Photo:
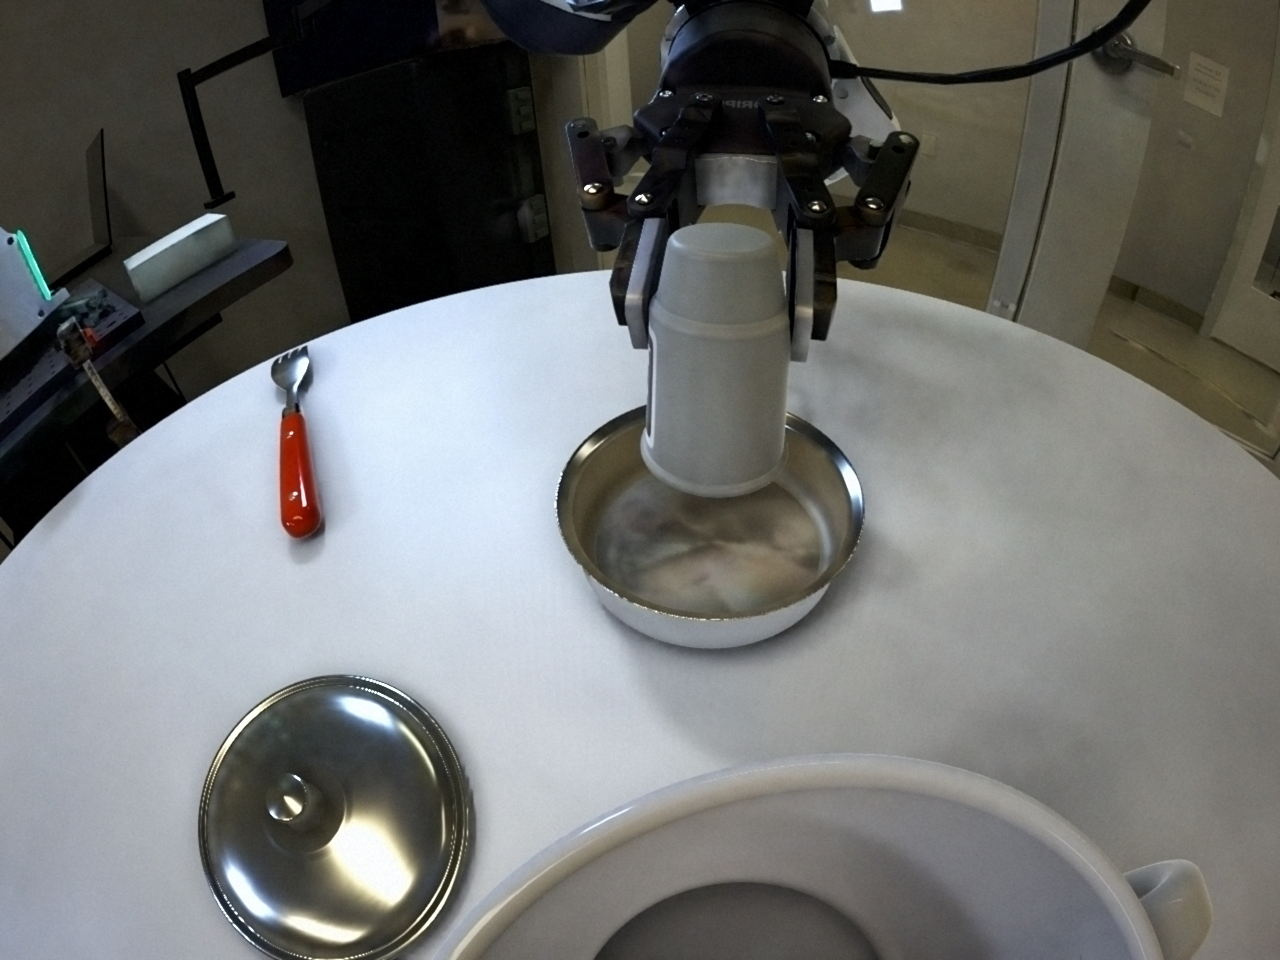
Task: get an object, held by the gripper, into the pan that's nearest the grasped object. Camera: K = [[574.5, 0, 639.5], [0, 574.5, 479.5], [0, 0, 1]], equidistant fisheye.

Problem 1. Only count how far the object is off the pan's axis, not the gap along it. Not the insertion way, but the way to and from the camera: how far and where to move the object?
7.9 mm closer to the camera
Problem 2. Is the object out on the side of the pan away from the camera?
Yes
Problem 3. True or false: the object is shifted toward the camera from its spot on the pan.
False
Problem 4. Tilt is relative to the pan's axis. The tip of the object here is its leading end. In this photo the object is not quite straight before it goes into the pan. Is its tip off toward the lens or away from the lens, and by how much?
Toward the lens, 2°
